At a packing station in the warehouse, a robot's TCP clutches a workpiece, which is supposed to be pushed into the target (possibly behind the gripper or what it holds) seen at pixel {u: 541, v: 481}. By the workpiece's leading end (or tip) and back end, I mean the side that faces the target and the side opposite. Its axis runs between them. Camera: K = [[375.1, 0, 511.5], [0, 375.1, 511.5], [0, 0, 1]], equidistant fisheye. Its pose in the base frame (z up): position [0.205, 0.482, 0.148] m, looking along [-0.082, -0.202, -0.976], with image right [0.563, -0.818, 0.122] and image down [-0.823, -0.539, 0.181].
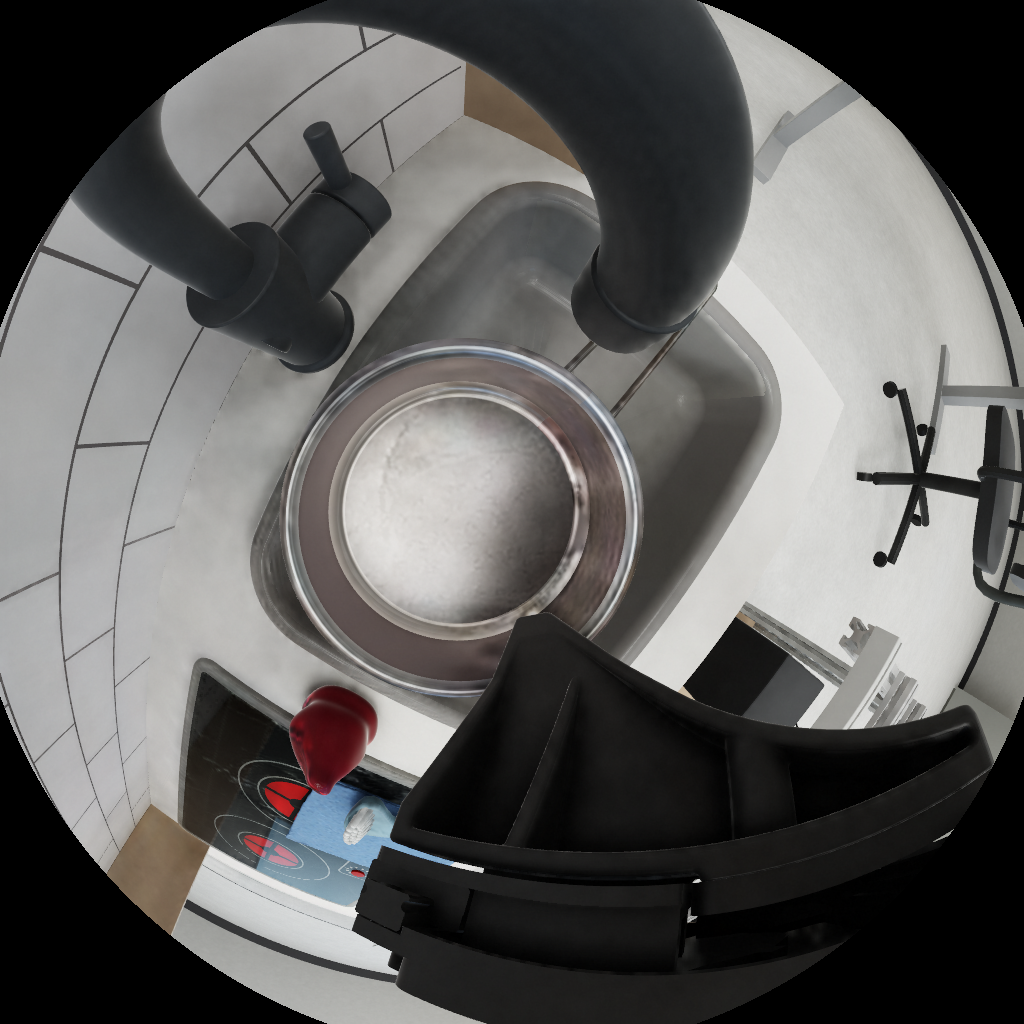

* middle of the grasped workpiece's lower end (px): (460, 515)
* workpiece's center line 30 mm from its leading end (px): (468, 536)
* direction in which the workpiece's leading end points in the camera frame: [-0.19, -0.16, 0.97]
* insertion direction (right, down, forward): [-0.12, -0.18, 0.98]
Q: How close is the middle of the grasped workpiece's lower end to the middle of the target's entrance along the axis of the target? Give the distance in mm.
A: Hard to tell from nearly end-on: roughly 11 to 26 mm. A side view would help.
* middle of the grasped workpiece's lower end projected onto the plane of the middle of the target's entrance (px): (461, 506)
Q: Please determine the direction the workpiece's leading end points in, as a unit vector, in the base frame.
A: [-0.05, 0.05, -1.00]
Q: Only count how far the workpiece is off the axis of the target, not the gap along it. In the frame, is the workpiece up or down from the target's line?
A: It's down from the line in the frame.
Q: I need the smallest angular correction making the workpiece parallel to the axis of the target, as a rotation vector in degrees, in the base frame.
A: [-3, -3, 0]
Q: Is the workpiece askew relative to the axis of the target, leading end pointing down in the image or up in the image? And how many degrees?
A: down, 1°
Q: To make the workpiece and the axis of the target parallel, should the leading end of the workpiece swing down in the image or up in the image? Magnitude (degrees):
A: up, 1°
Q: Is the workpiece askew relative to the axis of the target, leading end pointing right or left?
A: left
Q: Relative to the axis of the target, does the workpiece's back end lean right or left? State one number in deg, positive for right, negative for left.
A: 4
